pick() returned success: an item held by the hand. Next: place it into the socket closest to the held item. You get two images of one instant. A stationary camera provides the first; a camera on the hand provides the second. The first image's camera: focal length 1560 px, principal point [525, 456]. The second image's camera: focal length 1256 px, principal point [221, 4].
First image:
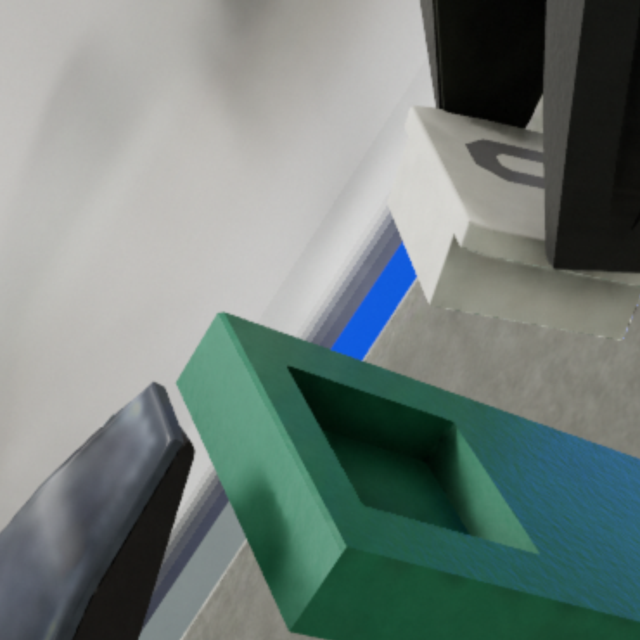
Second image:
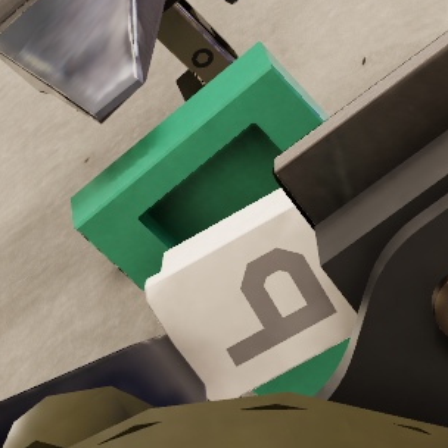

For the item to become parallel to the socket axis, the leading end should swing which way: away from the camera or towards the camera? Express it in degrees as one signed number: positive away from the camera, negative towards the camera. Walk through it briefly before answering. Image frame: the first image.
If it were straight, the item would be seen about 76° from end-on
It's seen about 67° from end-on
Its rear end leans 76 - 67 = 9° towards the camera, so its leading end points away from the camera
Answer: -9
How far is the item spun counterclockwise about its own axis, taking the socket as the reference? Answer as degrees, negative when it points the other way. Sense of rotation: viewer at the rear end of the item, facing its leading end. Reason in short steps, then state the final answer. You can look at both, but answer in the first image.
Across its leading end, its midline runs from [405, 252] to [592, 289]
Matched to the socket, that would run from [411, 261] to [585, 280]
So it's rolled about 10° clockwise
Answer: -10
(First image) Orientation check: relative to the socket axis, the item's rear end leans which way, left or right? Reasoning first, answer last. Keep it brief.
Leading end at [501, 271]
10 mm back along its center line: [531, 188]
If it were straight, that would be at [552, 194]
The difference has a component of 20.5 px left
At about 9.53 px/mm, that's 20.5 / 9.53 = 2.2 mm
Its rear end leans asin(2.2 / 10) = 13° that way, so its leading end points right
Answer: Left
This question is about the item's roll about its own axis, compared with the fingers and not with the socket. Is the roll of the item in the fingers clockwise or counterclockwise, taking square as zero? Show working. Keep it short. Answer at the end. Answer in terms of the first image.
Across its leading end, its midline runs from [405, 252] to [592, 289]
Square in the fingers, that would run from [409, 258] to [587, 282]
So it's rolled about 7° clockwise
Answer: Clockwise
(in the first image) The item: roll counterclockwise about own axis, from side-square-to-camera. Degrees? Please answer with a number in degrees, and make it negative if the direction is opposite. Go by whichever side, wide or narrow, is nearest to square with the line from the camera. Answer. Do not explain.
23
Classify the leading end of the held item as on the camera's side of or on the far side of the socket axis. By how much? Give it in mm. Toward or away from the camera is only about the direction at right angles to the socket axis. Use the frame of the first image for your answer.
0.9 mm to the camera's side
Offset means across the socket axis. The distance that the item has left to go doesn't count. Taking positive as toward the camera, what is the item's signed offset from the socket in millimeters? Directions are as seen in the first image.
+0.9 mm
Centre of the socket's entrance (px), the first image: [412, 459]
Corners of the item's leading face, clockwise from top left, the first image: [385, 204], [563, 240], [623, 342], [427, 306]
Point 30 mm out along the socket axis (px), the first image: [558, 244]
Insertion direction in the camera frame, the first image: [-0.55, 0.77, 0.33]
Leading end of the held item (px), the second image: [262, 276]
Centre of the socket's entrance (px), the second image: [241, 216]
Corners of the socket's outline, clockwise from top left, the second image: [136, 218], [253, 121], [342, 214], [229, 305]
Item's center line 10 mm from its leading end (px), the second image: [264, 300]
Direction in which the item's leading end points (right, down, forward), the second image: [0.01, -0.15, 0.99]
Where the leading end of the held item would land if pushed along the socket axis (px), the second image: [235, 199]
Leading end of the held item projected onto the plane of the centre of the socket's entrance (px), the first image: [385, 444]
